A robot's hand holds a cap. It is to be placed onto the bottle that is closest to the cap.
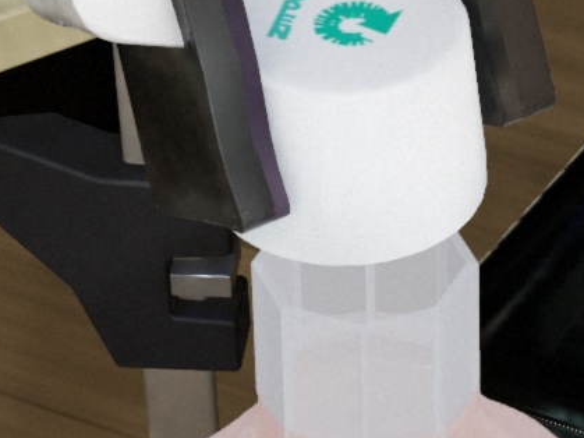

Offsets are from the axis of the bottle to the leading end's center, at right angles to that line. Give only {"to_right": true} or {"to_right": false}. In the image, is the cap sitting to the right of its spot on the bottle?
{"to_right": false}
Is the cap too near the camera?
Yes
